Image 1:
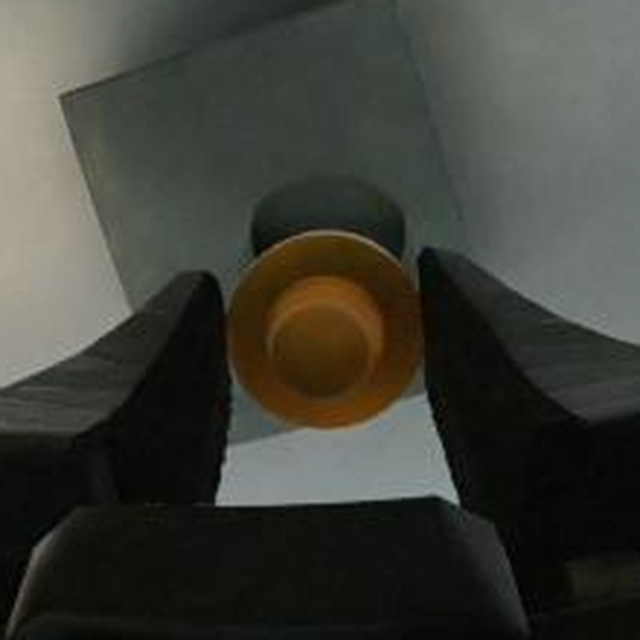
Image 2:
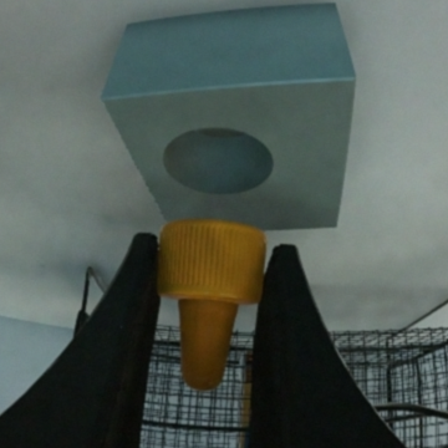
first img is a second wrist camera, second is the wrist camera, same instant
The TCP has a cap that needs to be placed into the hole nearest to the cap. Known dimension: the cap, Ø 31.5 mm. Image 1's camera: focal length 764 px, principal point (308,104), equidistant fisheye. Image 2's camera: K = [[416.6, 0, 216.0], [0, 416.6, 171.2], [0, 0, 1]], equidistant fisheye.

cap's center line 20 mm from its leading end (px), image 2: (208,300)
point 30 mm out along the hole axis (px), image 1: (327,306)

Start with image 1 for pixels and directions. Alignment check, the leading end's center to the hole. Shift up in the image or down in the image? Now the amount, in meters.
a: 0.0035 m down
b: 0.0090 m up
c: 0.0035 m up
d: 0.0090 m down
c
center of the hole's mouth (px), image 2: (217,164)
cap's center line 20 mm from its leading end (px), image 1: (325,334)
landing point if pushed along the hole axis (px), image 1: (328,279)
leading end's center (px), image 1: (327,321)
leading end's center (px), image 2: (213,233)
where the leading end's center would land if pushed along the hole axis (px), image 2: (219,158)

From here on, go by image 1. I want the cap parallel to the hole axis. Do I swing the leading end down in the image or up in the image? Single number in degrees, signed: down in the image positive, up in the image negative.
-13.4

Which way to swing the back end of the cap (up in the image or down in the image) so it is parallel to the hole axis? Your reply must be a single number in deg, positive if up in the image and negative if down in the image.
-13.4
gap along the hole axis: 0.0277 m
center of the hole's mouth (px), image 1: (327,263)
